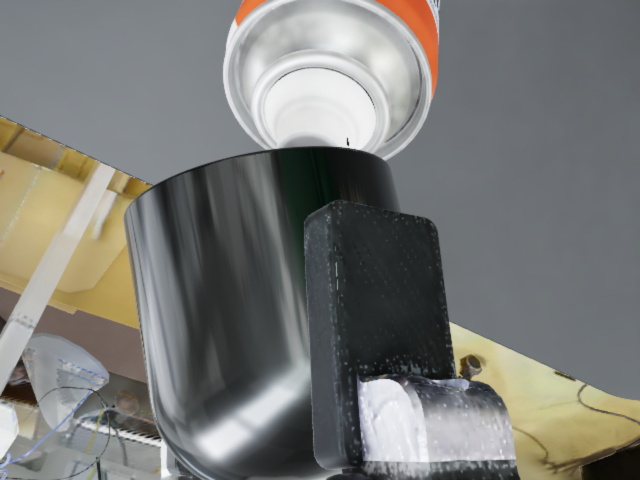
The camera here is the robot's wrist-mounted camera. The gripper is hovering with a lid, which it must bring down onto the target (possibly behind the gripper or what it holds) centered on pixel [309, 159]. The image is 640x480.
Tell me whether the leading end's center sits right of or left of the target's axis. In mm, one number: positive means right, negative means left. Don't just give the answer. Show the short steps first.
Leading end at (261, 203), target at (309, 159)
Gap along the axis ≈ 15.1 mm
Pushed straight on, it lands at (275, 154)
Its miss has a component of 34.3 px left
Scale that way ≈ 4.68 px/mm
Offset = 34.3 / 4.68 = 7.3 mm
So: -7.3
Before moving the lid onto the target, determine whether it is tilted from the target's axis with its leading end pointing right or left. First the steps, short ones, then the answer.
Leading end at (261, 203)
50 mm back along its center line: (312, 464)
If it were straight, that would be at (191, 443)
The difference has a component of 128.8 px right
At about 6.15 px/mm, that's 128.8 / 6.15 = 20.9 mm
Its tail end leans asin(20.9 / 50) = 25° that way, so its leading end points left
So: Left
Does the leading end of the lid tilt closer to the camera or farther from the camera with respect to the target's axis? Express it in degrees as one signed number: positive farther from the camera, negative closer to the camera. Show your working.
If it were straight, the lid would be seen about 47° from end-on
It's seen about 72° from end-on
Its tail end leans 72 - 47 = 25° farther from the camera, so its leading end points closer to the camera
So: -25
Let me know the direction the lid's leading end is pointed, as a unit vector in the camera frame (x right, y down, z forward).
[-0.21, -0.95, 0.24]
